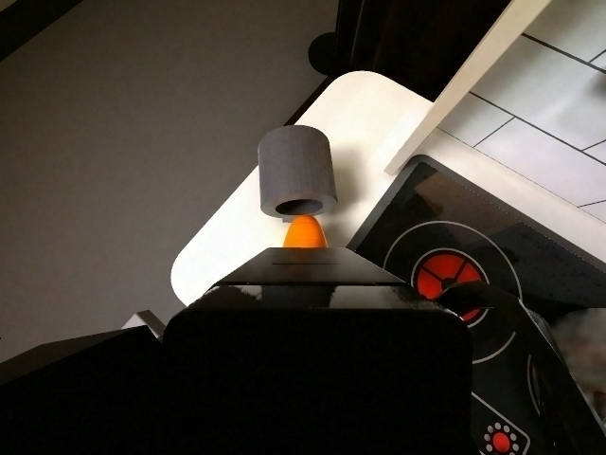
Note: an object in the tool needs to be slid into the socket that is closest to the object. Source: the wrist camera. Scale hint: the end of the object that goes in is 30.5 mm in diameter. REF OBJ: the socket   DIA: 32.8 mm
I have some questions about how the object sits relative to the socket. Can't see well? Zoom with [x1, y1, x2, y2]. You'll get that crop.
[250, 190, 360, 300]
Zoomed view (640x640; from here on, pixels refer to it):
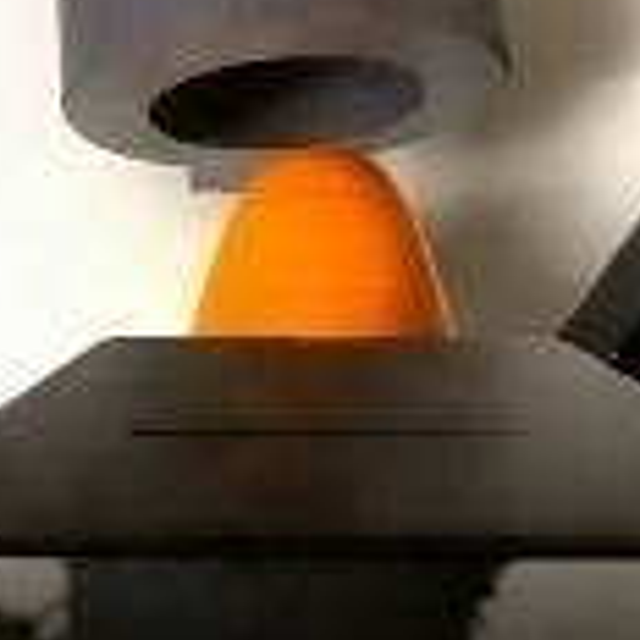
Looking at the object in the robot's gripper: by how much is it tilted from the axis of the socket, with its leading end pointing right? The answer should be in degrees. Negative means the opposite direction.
+6
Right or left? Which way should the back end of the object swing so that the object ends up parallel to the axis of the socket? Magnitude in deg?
right, 6°
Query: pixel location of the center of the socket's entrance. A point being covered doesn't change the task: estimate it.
(288, 108)
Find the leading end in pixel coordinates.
(323, 150)
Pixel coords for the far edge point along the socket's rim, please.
(294, 147)
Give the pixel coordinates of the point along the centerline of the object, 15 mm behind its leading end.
(322, 276)
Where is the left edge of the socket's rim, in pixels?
(148, 122)
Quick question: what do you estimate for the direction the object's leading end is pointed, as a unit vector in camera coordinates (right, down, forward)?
[0.01, -0.98, 0.22]
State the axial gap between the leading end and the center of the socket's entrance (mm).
5 mm
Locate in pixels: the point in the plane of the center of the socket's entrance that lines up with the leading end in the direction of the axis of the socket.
(319, 110)
